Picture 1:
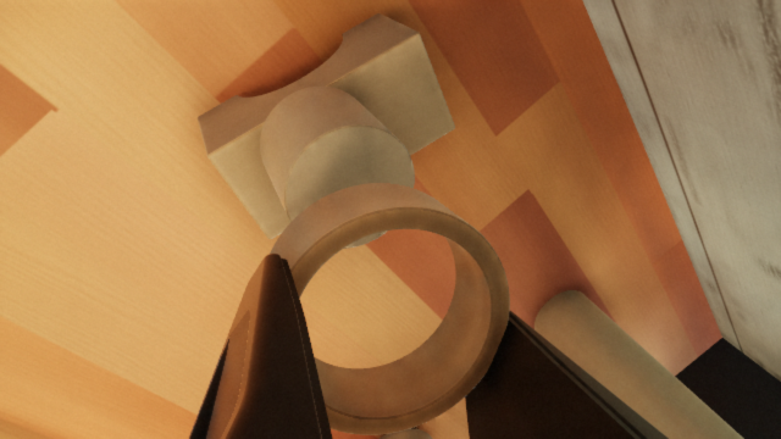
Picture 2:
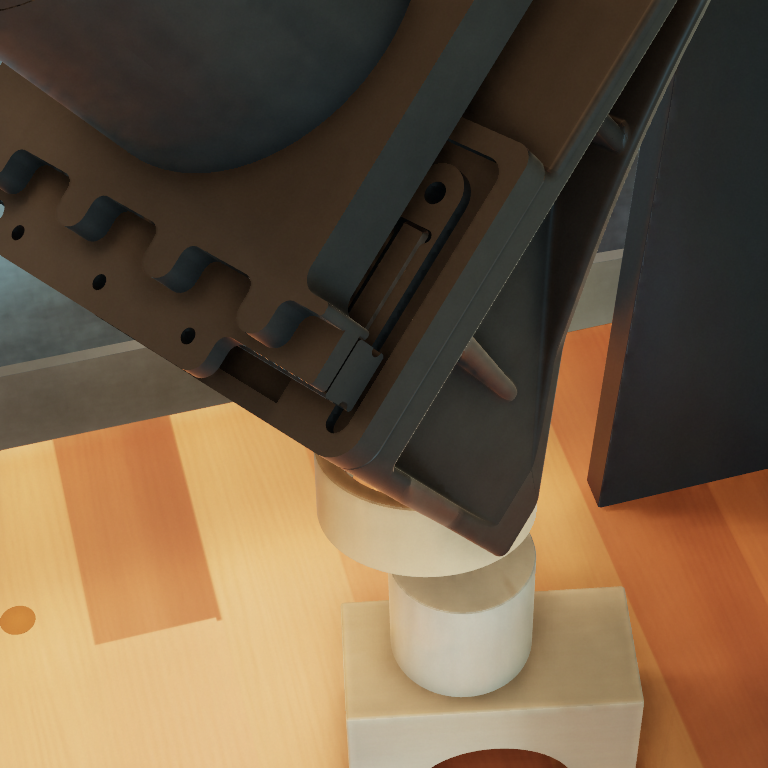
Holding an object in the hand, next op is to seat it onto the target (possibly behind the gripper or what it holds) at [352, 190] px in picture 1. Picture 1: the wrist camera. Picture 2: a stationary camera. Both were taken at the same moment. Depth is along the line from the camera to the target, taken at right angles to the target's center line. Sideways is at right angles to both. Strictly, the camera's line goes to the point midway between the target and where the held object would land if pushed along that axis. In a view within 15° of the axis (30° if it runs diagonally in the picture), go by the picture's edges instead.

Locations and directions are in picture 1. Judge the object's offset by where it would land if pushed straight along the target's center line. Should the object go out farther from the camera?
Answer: No
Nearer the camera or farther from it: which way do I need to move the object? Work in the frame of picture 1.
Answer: Nearer the camera.
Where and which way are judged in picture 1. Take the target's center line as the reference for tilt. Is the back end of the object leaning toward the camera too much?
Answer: Yes
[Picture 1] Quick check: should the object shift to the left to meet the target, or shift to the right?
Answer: It should shift to the right.
